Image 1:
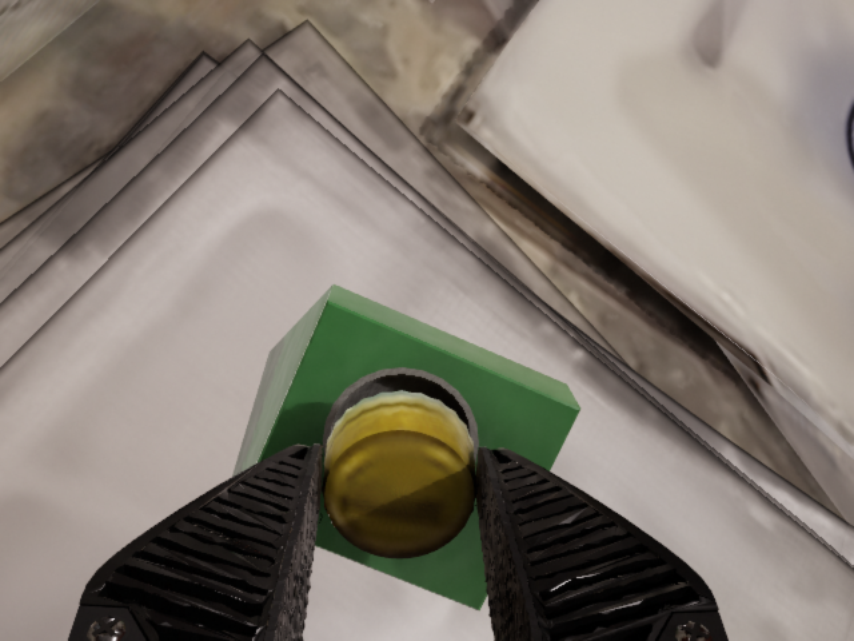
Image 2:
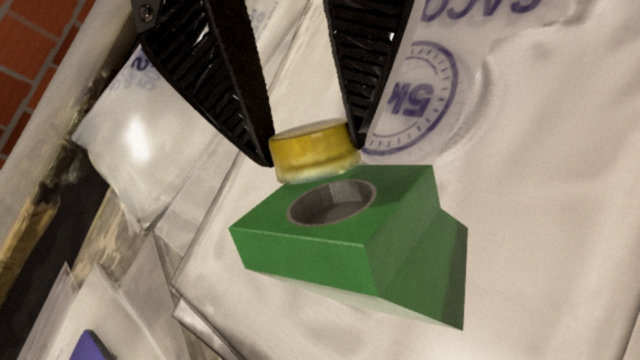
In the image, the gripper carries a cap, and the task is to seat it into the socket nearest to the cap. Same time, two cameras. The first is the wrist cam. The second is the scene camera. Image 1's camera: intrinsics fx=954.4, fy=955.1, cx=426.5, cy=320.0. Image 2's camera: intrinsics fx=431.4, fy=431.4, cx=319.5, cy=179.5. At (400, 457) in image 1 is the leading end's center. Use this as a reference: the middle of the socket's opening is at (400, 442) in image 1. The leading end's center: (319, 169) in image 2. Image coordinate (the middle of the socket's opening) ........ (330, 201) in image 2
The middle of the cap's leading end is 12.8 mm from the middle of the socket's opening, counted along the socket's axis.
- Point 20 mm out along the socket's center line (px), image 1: (400, 480)
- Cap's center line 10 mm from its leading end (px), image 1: (399, 485)
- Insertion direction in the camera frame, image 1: [-0.02, -0.22, 0.97]
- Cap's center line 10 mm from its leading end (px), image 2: (312, 139)
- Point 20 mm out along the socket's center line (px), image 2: (314, 147)
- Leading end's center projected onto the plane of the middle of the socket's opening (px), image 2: (330, 203)
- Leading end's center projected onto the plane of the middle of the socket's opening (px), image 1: (400, 434)
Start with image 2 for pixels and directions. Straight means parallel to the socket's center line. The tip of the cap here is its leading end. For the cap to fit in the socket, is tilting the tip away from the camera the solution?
Yes
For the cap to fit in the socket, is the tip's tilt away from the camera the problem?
No
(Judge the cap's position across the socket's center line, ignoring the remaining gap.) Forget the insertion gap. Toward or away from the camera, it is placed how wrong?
Too much toward the camera
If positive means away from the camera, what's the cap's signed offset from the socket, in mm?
-1.7 mm
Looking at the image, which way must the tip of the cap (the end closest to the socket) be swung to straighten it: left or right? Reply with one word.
right
